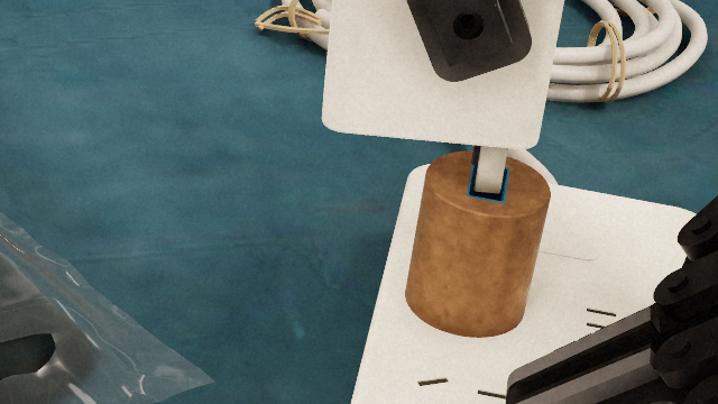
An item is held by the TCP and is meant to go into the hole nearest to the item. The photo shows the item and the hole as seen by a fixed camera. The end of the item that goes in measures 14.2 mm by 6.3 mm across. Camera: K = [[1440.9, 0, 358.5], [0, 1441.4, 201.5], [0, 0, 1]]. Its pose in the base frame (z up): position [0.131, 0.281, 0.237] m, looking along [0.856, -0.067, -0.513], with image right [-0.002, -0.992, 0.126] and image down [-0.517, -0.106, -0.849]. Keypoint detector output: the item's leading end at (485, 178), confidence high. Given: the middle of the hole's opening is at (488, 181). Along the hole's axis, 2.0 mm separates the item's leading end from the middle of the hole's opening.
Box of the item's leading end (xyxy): [470, 162, 500, 194]
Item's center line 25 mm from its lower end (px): (500, 86)
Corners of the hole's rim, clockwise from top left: (474, 163), (507, 169), (503, 201), (468, 195)
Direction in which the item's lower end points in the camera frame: [-0.10, 0.85, 0.52]
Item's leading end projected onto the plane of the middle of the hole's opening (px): (483, 185)
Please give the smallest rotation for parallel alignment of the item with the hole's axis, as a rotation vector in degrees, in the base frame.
[2, 0, 0]
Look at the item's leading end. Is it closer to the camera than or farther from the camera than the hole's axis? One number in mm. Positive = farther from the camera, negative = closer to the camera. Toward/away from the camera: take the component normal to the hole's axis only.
-2.3
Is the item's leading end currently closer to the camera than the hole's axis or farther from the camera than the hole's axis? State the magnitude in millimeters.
Closer, 2.3 mm
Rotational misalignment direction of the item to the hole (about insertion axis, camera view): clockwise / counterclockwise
counterclockwise
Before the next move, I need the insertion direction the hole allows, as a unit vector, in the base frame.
[0.00, 0.00, -1.00]
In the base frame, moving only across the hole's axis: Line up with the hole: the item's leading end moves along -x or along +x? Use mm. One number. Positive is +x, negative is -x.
2.1
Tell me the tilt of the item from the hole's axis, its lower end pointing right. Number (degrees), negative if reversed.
2
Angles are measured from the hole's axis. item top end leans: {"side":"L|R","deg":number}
{"side":"L","deg":2}
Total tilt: 2 deg
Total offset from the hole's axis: 2.5 mm
